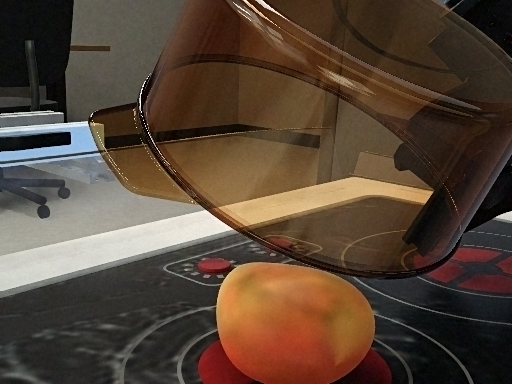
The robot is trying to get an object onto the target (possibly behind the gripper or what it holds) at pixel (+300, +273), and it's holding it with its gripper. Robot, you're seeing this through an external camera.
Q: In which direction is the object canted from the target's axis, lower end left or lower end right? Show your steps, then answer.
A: Lower end at [305, 152]
30 mm back along its center line: [361, 45]
If it were straight, that would be at [311, 26]
The difference has a component of 49.5 px right
At about 4.41 px/mm, that's 49.5 / 4.41 = 11.2 mm
Its rear end leans asin(11.2 / 30) = 22° that way, so its lower end points left
Answer: left
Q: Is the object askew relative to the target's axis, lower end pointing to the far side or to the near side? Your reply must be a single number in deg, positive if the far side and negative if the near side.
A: +21
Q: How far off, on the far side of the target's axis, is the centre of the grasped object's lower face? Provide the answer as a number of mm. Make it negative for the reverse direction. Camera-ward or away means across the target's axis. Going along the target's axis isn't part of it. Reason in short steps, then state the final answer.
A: Lower end at [305, 152], target at [300, 273]
Gap along the axis ≈ 31.3 mm
Pushed straight on, it lands at [299, 272]
Its miss has a component of 0.6 px to the far side
Scale that way ≈ 1.33 px/mm
Offset = 0.6 / 1.33 = 0.5 mm
Answer: +0.5
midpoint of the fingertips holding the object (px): [437, 163]
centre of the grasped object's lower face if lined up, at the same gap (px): [306, 152]
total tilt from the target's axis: 30 deg
